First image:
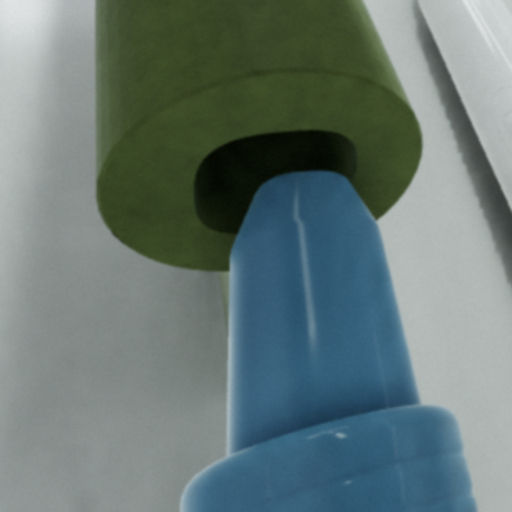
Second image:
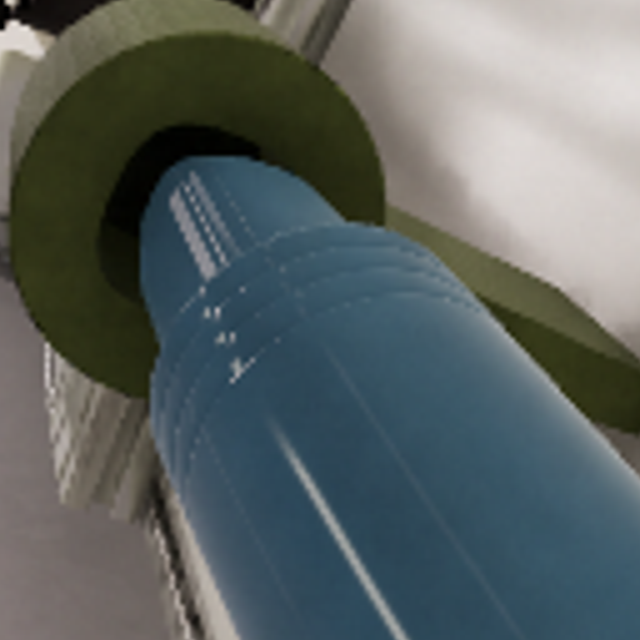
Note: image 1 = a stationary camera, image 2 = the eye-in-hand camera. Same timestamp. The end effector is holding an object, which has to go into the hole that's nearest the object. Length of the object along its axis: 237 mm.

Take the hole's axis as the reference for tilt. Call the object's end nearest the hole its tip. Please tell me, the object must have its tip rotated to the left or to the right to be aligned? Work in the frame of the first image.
To the left.
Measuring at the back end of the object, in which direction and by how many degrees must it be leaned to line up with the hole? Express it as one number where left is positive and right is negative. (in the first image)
-7°
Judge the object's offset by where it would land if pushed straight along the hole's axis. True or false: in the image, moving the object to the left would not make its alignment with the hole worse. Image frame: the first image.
True
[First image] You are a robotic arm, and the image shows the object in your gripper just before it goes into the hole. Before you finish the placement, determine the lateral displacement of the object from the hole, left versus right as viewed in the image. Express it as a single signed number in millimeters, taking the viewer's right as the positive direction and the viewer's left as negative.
+2.6 mm
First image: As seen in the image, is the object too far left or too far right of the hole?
Too far right
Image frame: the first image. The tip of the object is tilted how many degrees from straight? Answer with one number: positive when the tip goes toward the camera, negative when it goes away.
+8°
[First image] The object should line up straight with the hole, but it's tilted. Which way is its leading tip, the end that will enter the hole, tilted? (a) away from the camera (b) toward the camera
b
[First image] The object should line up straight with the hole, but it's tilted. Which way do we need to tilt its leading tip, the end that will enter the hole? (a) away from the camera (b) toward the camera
a
